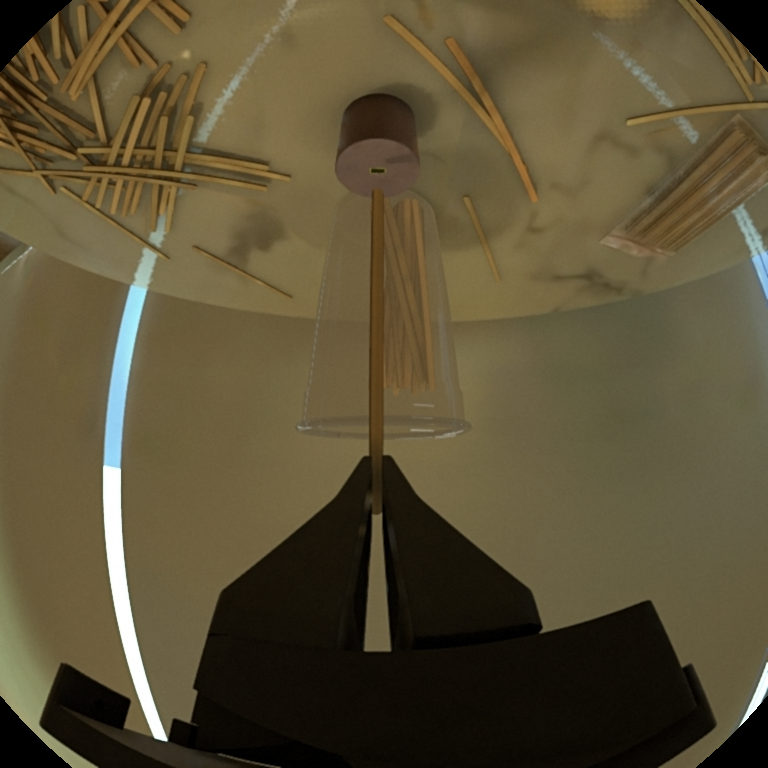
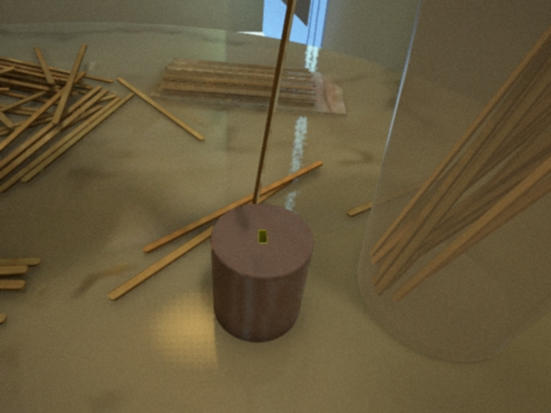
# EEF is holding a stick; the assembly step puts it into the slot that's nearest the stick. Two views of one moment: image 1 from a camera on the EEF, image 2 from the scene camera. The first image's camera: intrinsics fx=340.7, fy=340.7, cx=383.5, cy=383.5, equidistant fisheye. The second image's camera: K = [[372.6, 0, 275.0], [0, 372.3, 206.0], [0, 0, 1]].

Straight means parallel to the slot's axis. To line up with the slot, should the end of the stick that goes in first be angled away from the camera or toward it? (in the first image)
away
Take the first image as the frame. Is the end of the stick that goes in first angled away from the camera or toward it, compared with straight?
toward
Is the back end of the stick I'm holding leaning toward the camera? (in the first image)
No.
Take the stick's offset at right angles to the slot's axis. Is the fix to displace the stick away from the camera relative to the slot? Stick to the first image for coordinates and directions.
Yes
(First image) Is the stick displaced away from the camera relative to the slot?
No
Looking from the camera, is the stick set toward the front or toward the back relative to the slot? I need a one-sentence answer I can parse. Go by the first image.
It is set toward the front.
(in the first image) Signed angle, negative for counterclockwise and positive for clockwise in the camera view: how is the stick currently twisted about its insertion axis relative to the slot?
18°
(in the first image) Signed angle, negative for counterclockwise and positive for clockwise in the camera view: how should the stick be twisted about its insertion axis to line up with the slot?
-18°
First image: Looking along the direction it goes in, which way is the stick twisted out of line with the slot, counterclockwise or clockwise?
It's twisted 18° clockwise out of line.
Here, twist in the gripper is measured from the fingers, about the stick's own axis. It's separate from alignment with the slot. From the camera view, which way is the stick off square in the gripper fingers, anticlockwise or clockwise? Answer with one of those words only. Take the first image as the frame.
clockwise
